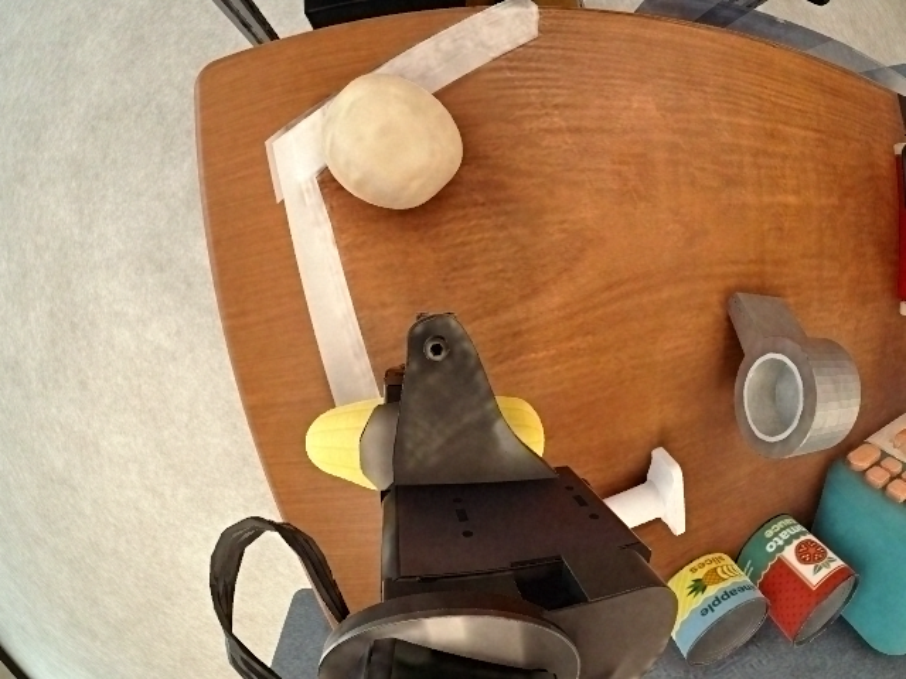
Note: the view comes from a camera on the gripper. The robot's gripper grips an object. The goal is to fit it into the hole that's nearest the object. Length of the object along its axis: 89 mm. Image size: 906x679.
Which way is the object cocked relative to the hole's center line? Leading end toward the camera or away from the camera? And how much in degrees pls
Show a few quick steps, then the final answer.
If it were straight, the object would be seen about 73° from end-on
It's seen about 85° from end-on
Its tail end leans 85 - 73 = 12° away from the camera, so its leading end points toward the camera
=> toward, 12 degrees

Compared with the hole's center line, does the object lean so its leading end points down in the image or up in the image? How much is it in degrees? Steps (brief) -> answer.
Leading end at (543, 437)
50 mm back along its center line: (403, 443)
If it were straight, that would be at (399, 437)
The difference has a component of 7.0 px down in the image
At about 2.84 px/mm, that's 7.0 / 2.84 = 2.5 mm
Its tail end leans asin(2.5 / 50) = 3° that way, so its leading end points up in the image
=> up, 3 degrees

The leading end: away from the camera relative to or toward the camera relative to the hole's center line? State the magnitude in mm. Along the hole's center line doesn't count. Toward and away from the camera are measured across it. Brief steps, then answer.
Leading end at (543, 437), hole at (771, 397)
Gap along the axis ≈ 106.3 mm
Pushed straight in, it lands at (761, 422)
Its miss has a component of 11.3 px away from the camera
Scale that way ≈ 1.52 px/mm
Offset = 11.3 / 1.52 = 7.4 mm
=> away, 7.4 mm

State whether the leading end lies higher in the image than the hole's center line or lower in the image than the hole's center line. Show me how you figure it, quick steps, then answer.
Leading end at (543, 437), hole at (771, 397)
Gap along the axis ≈ 106.3 mm
Pushed straight in, it lands at (761, 422)
Its miss has a component of 24.0 px down in the image
Scale that way ≈ 2.25 px/mm
Offset = 24.0 / 2.25 = 10.7 mm
=> lower

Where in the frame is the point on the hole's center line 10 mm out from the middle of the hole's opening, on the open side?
(757, 398)

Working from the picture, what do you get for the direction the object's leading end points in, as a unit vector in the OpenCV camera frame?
[0.99, -0.06, -0.11]

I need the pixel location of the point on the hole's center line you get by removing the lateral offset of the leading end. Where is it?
(550, 406)
